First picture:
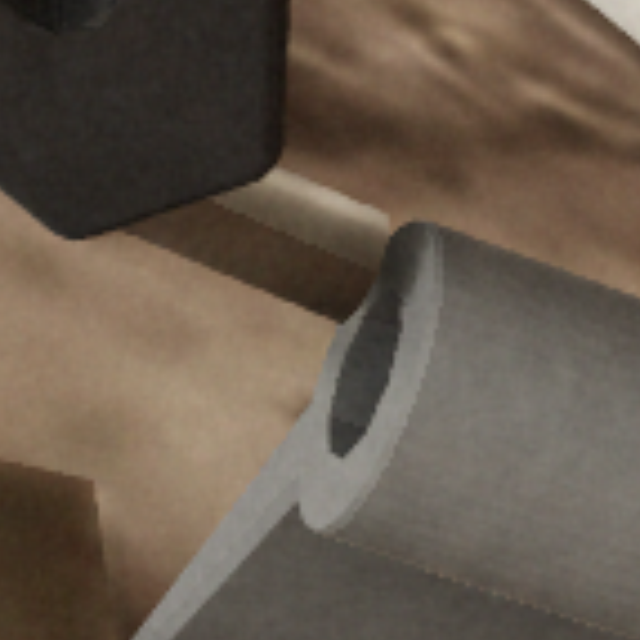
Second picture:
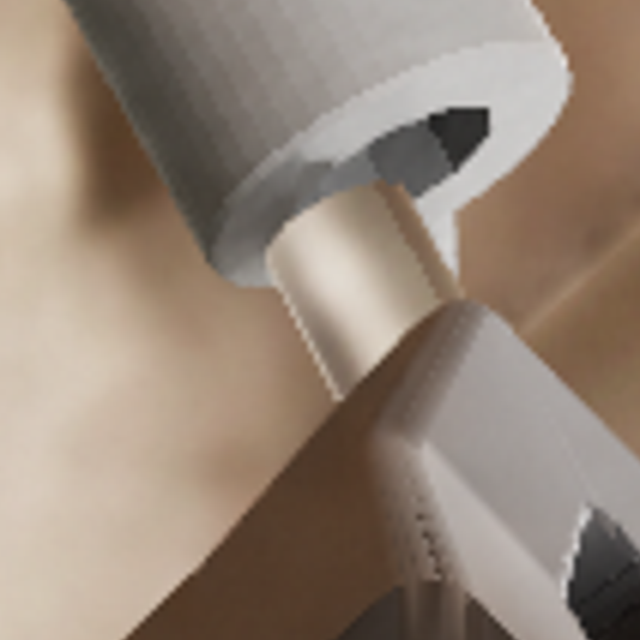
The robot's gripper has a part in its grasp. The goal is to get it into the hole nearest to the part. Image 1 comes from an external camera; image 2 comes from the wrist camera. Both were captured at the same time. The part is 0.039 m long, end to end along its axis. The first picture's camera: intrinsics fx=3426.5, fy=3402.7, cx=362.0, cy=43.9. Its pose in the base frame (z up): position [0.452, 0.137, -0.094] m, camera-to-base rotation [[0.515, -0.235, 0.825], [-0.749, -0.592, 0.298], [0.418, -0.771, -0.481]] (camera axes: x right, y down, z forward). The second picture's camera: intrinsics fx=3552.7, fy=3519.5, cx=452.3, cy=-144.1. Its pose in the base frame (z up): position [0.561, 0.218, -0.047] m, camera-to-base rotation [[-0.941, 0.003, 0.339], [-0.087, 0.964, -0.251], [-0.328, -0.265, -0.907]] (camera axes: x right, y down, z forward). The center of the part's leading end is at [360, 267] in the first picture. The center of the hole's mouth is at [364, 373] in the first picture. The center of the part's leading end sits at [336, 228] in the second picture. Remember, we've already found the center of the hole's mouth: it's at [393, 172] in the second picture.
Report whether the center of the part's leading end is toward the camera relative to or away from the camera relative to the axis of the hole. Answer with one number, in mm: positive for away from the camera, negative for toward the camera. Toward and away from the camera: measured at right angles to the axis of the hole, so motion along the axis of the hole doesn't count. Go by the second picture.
-4.9
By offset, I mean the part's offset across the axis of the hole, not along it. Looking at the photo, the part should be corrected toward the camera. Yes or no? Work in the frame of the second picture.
No
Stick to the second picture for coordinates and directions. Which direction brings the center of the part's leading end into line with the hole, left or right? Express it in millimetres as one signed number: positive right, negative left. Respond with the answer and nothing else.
+3.9
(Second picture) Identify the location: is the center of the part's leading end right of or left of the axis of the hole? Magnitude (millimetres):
left, 3.9 mm
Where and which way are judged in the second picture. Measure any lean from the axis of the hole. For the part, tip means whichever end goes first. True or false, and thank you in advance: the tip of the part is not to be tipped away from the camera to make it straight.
True
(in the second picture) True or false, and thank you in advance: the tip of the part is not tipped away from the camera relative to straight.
False
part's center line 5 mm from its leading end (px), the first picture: [289, 237]
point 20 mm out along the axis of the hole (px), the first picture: [69, 270]
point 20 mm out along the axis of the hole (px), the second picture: [587, 505]
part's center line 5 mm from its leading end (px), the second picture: [381, 311]
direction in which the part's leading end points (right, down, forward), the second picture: [-0.45, -0.76, 0.46]
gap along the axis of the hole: 2.8 mm
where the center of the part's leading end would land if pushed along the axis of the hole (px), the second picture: [310, 182]
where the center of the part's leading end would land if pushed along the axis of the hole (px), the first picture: [400, 282]
